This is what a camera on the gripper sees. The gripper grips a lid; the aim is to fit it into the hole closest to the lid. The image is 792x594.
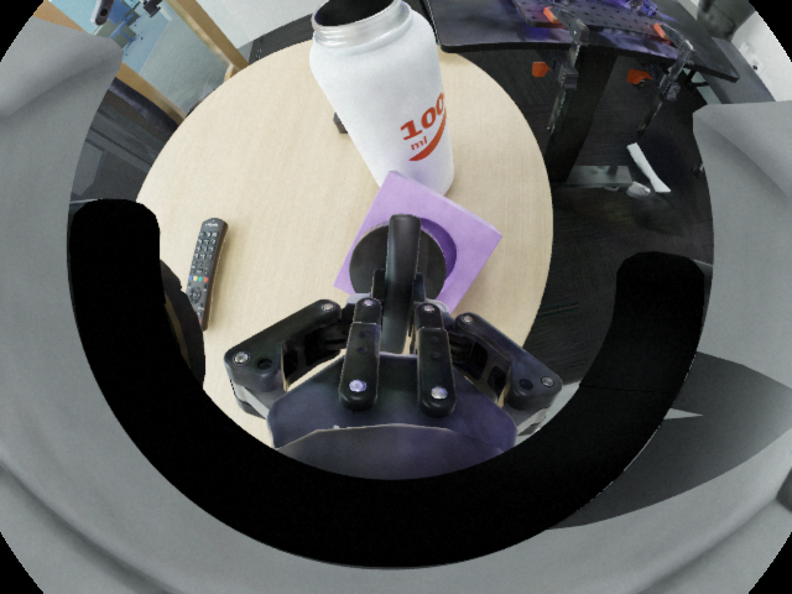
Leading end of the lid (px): (397, 263)
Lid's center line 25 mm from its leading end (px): (397, 275)
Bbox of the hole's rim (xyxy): [370, 216, 457, 300]
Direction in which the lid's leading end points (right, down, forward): [0.01, -0.41, 0.91]
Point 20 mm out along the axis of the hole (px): (412, 268)
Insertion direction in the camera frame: [0.12, -0.40, 0.91]

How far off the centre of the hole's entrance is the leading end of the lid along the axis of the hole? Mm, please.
Hard to tell from this far: probably 0 to 20 mm. A closer look would help.
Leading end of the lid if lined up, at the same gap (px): (412, 265)
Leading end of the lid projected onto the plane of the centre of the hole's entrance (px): (399, 258)

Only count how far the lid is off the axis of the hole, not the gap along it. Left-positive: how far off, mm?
11 mm

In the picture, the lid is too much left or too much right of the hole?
Too much left
